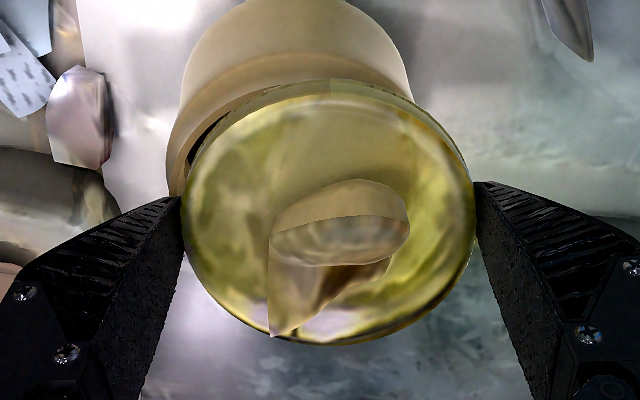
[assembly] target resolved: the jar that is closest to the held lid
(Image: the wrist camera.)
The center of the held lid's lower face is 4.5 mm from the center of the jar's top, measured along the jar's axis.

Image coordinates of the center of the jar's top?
[302, 206]
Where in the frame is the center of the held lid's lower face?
[328, 216]
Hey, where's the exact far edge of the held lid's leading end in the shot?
[334, 327]
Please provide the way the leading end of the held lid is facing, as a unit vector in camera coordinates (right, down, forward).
[0.01, -0.49, 0.87]
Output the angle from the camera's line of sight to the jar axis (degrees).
34°
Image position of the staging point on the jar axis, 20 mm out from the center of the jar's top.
[304, 247]
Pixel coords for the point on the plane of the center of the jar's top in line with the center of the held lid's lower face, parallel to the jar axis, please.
[327, 207]
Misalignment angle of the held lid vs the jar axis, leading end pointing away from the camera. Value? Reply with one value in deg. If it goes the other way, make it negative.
4
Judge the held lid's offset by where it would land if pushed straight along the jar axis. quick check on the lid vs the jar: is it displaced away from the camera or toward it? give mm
away from the camera, 1.1 mm
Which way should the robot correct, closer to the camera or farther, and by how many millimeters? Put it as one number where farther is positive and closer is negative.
-1.1 mm
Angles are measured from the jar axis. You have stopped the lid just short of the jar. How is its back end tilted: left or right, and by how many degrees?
Left, 3°
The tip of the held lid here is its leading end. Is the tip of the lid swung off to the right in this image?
Yes.
